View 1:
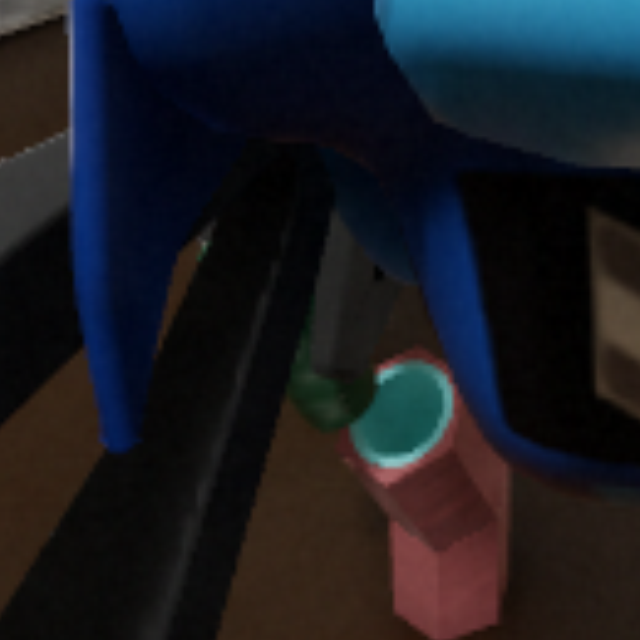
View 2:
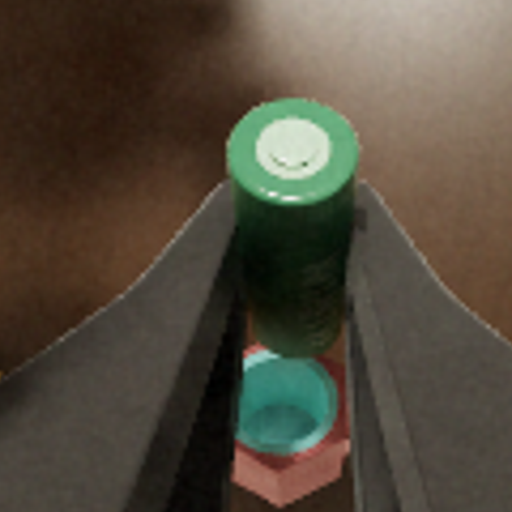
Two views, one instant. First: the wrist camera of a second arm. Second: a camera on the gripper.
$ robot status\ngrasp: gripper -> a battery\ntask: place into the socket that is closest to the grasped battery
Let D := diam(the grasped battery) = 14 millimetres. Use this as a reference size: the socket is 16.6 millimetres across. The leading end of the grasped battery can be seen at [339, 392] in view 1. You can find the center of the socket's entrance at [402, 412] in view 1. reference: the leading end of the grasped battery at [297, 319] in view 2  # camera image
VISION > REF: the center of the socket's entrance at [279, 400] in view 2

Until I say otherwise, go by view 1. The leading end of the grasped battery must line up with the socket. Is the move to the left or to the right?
Right
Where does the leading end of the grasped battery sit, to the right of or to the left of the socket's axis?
Left
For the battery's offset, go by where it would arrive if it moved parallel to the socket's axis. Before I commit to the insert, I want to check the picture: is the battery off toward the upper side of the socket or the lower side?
It's off toward the lower side in the picture.
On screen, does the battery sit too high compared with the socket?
No
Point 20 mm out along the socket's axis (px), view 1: [371, 367]
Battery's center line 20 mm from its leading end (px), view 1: [304, 341]
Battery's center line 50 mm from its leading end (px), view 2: [293, 144]
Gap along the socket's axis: 0.0243 m
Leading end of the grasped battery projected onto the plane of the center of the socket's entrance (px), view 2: [296, 368]
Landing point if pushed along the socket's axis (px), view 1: [379, 446]
